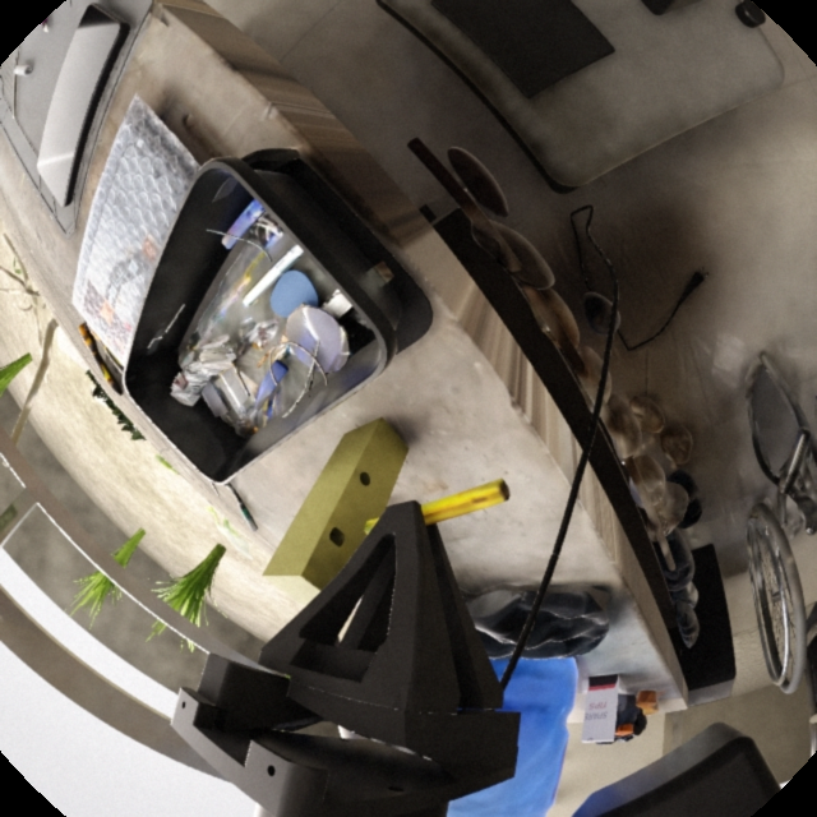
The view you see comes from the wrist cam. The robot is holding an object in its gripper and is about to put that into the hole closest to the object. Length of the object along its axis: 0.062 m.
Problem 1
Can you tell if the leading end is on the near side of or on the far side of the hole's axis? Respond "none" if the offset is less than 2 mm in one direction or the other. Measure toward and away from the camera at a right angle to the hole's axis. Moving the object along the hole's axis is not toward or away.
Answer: none
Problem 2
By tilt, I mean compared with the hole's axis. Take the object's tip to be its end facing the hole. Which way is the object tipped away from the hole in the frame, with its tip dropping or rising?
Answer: dropping
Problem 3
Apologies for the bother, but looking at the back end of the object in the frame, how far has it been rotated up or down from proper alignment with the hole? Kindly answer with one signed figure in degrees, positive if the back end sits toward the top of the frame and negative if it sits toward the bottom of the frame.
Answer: +4°
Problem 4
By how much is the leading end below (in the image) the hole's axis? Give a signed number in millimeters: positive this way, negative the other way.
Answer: -0.5
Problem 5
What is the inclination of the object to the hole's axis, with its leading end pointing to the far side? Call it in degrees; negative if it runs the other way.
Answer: -5
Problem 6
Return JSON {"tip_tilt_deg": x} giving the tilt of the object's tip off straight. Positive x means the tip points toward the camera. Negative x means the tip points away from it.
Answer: {"tip_tilt_deg": 5}
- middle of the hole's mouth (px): (337, 537)
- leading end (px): (369, 530)
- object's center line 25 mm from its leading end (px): (418, 516)
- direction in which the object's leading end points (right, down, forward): [-0.81, 0.39, 0.44]
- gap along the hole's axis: 20.8 mm
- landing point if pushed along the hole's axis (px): (337, 535)
